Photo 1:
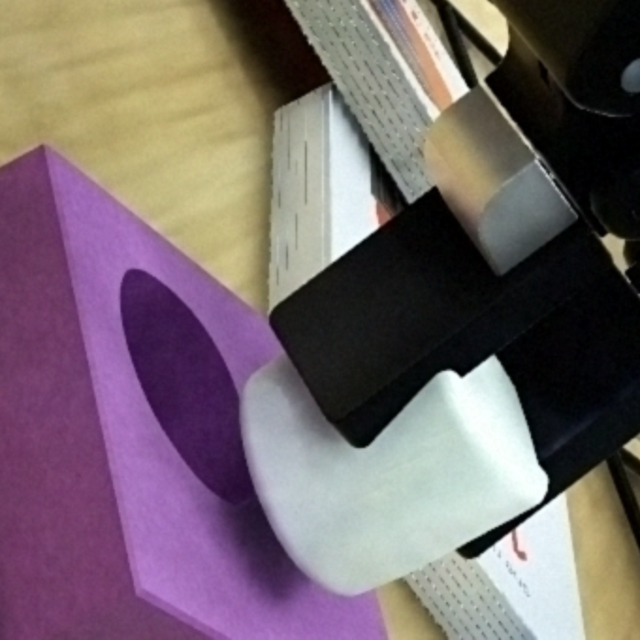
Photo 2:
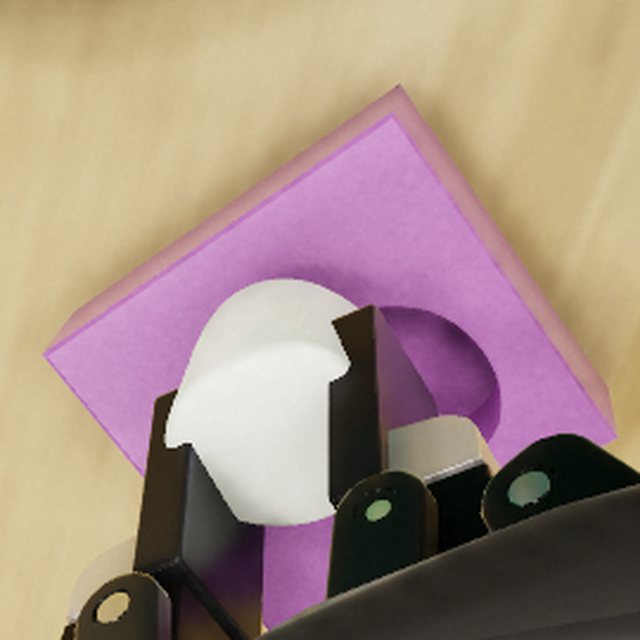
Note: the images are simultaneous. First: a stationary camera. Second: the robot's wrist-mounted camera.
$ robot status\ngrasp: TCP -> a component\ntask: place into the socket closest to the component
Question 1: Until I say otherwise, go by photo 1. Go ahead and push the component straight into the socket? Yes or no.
No. Shift the component 17.3 mm toward the top of the picture and 1.8 mm further from the camera. Then push it straight in.
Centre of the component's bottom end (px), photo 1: (287, 492)
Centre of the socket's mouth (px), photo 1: (188, 385)
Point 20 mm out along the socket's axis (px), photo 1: (326, 316)
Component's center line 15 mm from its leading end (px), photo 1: (393, 442)
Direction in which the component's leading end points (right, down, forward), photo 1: [-0.87, 0.44, 0.24]
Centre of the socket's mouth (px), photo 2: (400, 394)
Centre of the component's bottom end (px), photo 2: (299, 358)
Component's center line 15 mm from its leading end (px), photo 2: (286, 398)
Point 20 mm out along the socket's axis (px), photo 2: (393, 449)
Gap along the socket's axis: 6.1 mm
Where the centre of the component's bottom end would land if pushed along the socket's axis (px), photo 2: (304, 343)
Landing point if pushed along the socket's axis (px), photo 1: (245, 513)
